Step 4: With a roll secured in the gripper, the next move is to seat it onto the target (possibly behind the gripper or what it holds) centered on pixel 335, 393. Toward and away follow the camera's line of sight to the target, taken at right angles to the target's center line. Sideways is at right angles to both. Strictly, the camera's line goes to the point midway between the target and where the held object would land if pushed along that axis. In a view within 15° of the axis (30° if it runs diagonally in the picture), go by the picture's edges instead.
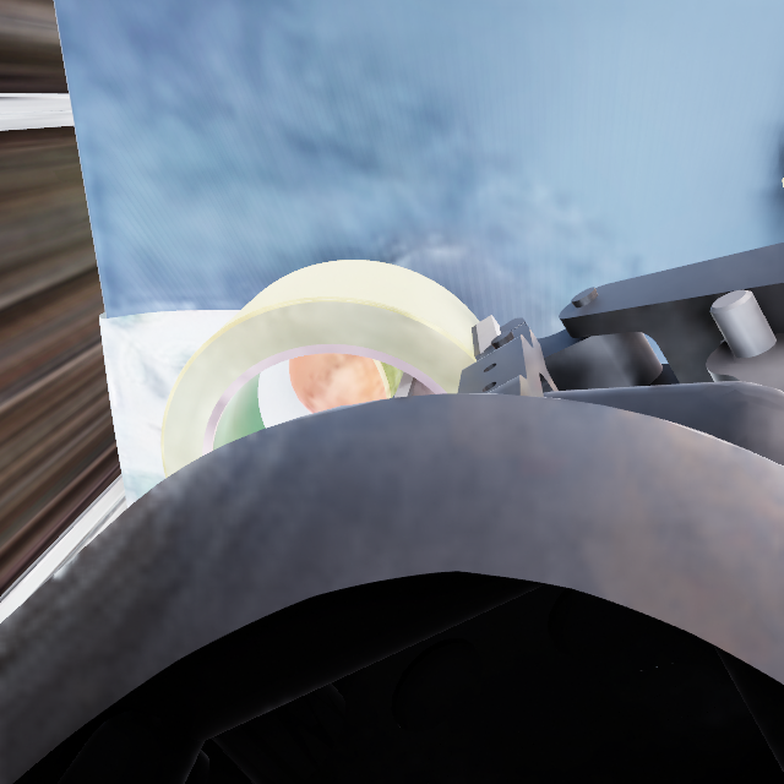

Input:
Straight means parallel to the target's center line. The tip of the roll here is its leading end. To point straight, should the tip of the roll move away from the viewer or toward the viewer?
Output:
toward
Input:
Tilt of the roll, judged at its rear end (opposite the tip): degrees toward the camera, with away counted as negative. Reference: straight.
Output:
4.2°
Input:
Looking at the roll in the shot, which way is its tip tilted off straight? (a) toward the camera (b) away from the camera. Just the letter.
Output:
b
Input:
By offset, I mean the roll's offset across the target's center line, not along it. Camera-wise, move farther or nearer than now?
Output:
Farther
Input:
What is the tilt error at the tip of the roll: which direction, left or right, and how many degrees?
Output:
Left, 2.7°
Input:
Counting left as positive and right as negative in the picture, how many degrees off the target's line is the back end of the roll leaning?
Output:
-2.7°
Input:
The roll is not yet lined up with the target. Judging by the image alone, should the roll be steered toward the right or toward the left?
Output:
Toward the left
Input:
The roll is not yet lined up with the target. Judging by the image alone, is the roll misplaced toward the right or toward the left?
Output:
Toward the right
